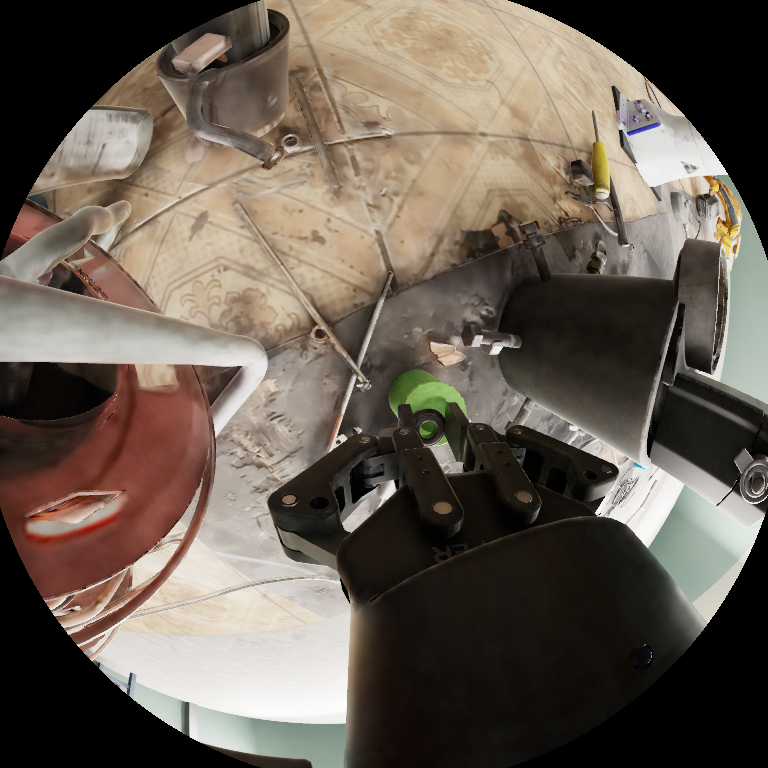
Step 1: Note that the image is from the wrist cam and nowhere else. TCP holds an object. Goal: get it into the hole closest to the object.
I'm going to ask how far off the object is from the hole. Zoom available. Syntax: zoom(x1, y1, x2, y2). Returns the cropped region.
zoom(370, 370, 470, 470)
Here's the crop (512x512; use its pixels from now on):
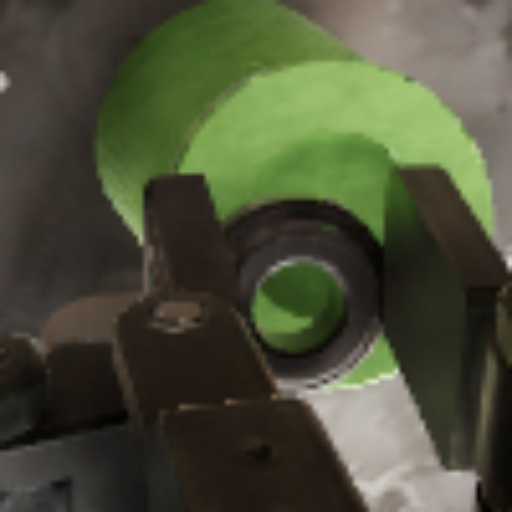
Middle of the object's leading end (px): [285, 289]
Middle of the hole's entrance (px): [332, 226]
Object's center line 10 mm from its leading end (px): [299, 308]
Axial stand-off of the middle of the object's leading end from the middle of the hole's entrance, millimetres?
Unclear from nearly end-on: roughly 8 to 29 mm. A look from the side would help.
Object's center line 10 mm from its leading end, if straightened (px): [296, 302]
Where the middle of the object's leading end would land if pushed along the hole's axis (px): [273, 273]
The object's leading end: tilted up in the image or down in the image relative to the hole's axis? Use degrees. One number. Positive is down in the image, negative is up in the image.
-4
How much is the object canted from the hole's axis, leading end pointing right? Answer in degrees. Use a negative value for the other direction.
-3
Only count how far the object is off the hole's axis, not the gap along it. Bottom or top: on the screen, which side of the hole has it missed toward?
bottom
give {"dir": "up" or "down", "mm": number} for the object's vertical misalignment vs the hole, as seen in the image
{"dir": "down", "mm": 6.3}
